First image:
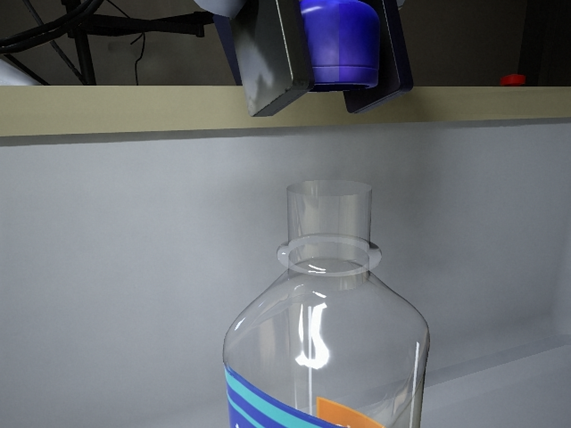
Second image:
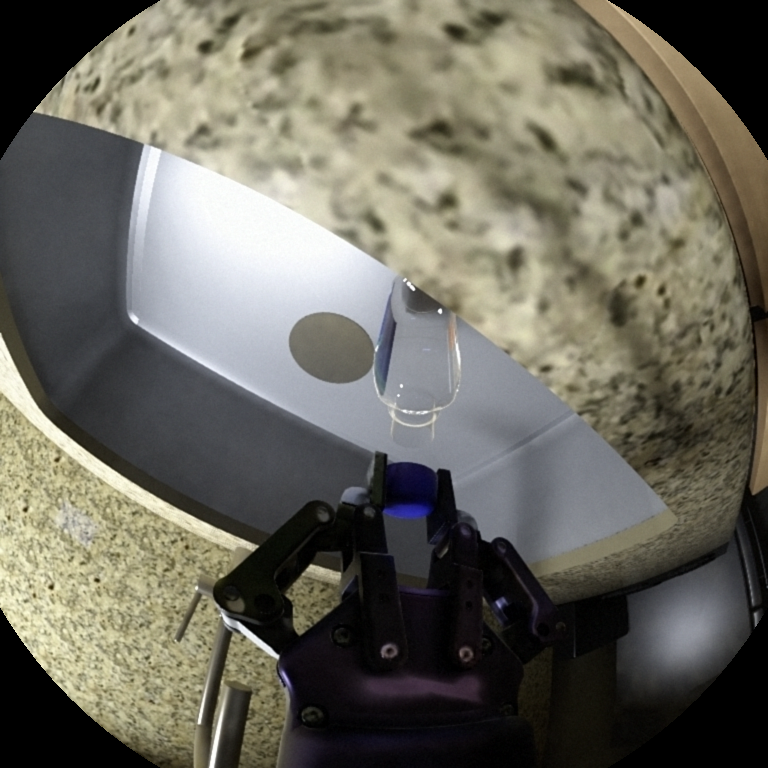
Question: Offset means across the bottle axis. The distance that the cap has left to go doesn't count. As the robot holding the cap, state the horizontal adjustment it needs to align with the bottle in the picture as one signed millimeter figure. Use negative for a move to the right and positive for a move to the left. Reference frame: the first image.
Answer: -2.1 mm

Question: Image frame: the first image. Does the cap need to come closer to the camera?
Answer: Yes.

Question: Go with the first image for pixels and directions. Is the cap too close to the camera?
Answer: No.

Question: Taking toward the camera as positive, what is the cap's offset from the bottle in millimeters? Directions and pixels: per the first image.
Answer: -1.3 mm
